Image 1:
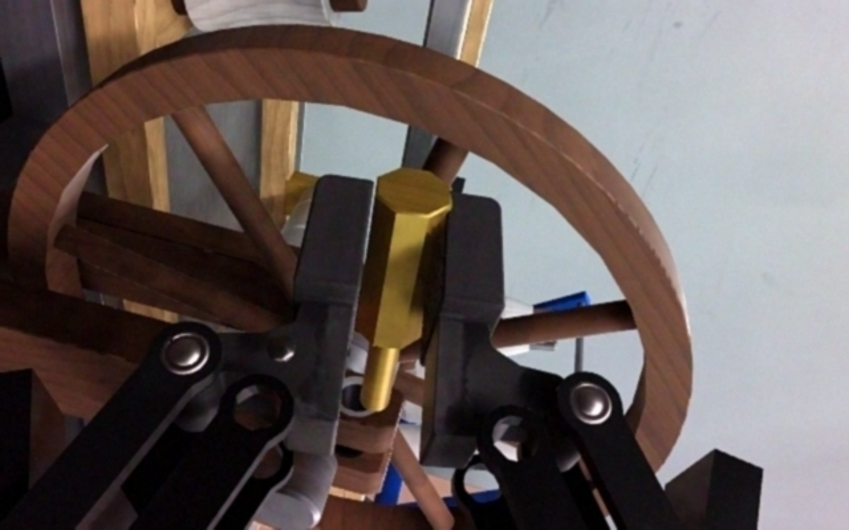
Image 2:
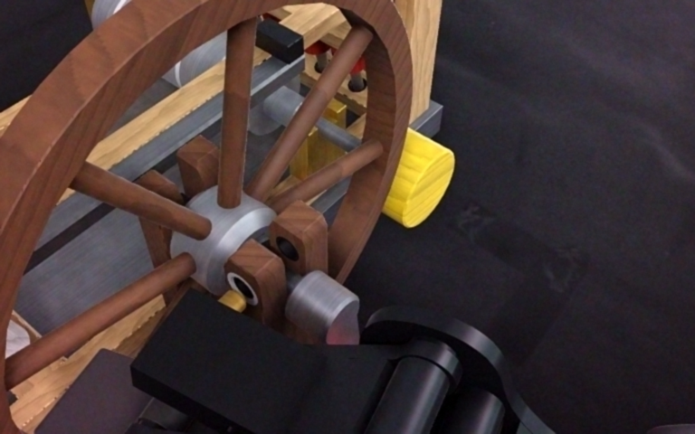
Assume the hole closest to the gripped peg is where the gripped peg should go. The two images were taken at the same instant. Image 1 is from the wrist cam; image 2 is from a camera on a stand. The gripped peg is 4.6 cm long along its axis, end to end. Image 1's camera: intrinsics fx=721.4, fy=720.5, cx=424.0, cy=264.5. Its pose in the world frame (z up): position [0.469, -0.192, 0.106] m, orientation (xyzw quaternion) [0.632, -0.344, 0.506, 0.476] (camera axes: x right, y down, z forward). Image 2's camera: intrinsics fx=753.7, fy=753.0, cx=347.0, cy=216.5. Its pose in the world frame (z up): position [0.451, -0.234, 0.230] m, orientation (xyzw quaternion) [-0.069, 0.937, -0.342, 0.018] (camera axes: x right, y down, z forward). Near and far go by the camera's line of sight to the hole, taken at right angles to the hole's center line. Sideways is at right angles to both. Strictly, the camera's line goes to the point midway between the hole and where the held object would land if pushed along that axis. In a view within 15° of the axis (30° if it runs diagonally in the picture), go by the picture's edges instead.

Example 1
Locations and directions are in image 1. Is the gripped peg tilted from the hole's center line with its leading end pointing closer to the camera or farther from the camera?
farther
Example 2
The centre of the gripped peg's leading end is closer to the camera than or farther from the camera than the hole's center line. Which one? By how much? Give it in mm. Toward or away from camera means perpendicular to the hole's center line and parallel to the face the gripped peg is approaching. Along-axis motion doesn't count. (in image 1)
closer, 3 mm
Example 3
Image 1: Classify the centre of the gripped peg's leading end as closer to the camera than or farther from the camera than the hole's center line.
closer
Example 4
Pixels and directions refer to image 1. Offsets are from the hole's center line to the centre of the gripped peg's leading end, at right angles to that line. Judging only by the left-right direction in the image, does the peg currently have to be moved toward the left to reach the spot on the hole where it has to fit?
Yes
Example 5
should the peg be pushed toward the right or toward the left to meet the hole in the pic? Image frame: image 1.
toward the left
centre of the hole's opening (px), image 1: (357, 396)
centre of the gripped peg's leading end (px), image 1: (373, 402)
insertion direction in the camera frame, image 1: [-0.14, 0.75, 0.65]
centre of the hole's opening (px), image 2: (242, 288)
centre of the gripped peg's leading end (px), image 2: (240, 296)
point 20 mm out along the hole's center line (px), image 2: (173, 352)
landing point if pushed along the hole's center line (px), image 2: (250, 286)
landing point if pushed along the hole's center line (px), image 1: (372, 413)
